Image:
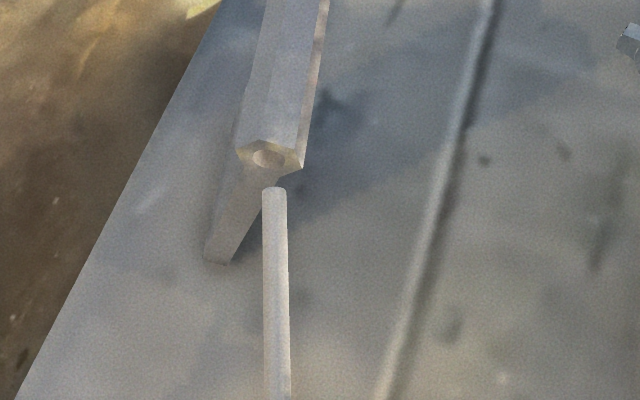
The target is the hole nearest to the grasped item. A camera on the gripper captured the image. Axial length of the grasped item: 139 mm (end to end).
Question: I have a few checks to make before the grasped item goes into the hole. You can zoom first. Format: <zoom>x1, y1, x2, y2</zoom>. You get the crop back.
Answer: <zoom>140, 80, 460, 400</zoom>
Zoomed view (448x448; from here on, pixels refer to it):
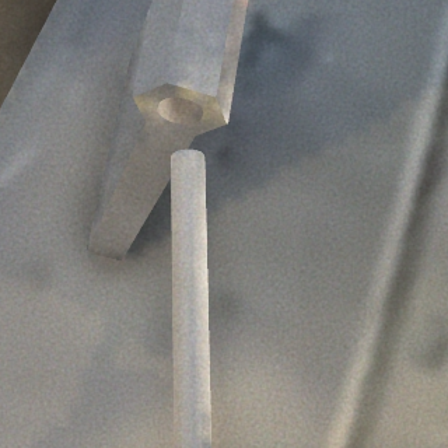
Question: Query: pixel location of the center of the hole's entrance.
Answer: (180, 111)
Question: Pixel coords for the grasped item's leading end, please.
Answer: (187, 153)
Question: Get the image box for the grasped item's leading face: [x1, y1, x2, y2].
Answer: [170, 147, 204, 159]
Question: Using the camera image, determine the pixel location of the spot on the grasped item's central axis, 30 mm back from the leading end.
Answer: (193, 389)
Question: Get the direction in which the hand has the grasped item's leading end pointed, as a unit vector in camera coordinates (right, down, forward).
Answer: [-0.04, -0.94, 0.34]
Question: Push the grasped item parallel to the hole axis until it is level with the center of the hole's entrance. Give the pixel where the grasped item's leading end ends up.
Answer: (196, 104)
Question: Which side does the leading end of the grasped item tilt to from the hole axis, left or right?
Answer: Left
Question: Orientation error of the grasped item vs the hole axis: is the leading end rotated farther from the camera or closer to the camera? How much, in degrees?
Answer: Closer, 7.6°
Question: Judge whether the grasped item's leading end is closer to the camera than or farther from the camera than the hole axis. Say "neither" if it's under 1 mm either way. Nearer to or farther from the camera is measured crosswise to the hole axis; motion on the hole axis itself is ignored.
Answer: Closer
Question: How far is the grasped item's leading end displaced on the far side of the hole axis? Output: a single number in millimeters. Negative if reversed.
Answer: -2.5
